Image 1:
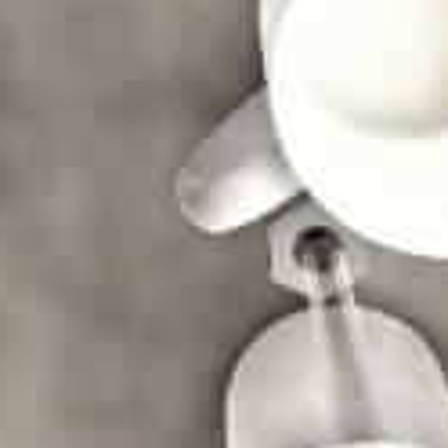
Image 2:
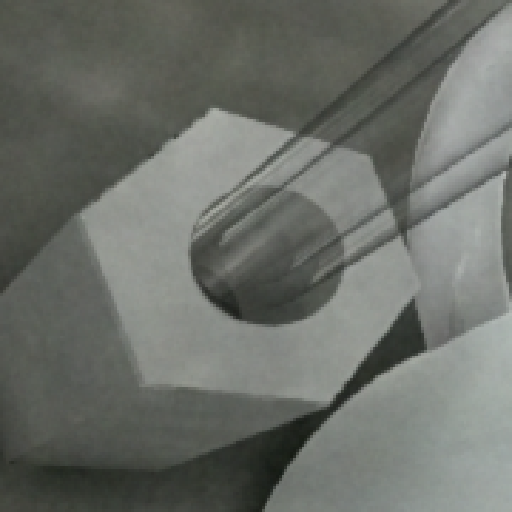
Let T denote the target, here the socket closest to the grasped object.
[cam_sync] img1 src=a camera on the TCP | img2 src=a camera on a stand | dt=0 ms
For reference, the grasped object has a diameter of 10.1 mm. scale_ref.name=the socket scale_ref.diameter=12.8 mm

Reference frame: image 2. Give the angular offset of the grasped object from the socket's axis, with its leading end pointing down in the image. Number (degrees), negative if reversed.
1
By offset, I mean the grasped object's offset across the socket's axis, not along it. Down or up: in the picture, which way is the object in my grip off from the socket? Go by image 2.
down
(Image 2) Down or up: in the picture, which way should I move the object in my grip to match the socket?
up
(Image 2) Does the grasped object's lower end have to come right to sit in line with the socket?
Yes
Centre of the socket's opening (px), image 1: (318, 250)
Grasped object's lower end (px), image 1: (322, 259)
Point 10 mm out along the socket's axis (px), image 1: (321, 264)
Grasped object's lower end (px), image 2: (257, 252)
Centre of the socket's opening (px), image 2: (271, 254)
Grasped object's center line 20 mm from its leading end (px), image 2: (365, 173)
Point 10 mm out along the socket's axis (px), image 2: (321, 221)
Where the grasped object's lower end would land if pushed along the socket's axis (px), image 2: (248, 258)
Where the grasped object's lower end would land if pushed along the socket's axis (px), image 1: (321, 256)
